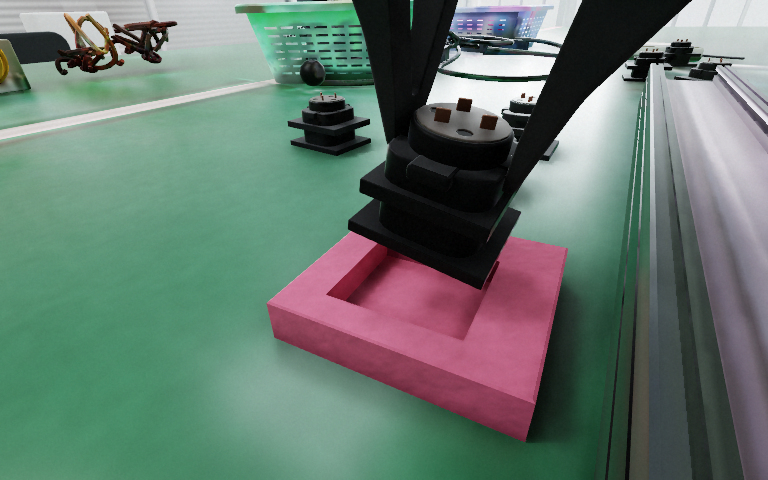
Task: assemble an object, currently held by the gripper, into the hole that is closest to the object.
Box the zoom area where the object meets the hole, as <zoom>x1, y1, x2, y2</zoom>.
<zoom>190, 50, 620, 480</zoom>
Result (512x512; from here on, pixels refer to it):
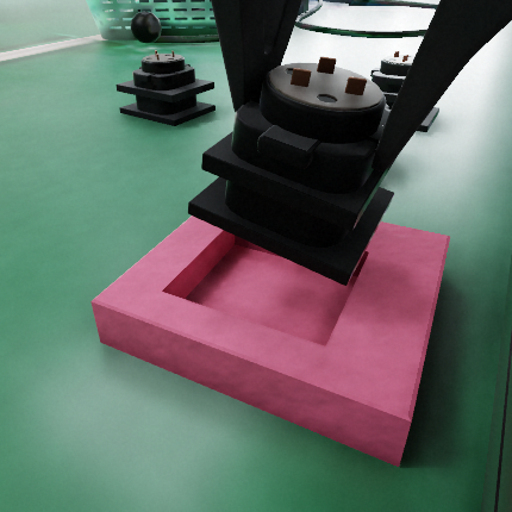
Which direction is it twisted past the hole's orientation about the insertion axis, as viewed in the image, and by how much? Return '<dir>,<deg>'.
clockwise,2
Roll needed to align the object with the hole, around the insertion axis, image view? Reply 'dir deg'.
ccw 2
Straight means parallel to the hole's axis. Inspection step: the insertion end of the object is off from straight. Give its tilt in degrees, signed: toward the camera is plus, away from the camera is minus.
-7°
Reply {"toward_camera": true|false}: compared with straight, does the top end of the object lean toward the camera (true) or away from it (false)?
{"toward_camera": true}
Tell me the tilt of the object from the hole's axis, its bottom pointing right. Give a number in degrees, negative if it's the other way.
-9
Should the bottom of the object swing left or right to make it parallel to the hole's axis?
Right
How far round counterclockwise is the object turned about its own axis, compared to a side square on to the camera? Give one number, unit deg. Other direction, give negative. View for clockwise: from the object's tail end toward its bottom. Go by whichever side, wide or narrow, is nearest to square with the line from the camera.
-16
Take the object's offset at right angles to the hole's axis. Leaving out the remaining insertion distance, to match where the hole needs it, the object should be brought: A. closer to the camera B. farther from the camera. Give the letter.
A
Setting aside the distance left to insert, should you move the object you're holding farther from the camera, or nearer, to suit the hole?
Nearer
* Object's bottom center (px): (294, 208)
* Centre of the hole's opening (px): (270, 270)
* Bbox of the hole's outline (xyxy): [161, 219, 369, 346]
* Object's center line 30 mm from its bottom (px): (319, 106)
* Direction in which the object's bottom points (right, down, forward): [-0.11, 0.77, 0.63]
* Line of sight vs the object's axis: 55 degrees
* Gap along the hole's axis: 17.4 mm
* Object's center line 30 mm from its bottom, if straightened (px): (300, 99)
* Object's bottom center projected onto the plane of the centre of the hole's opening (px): (292, 259)
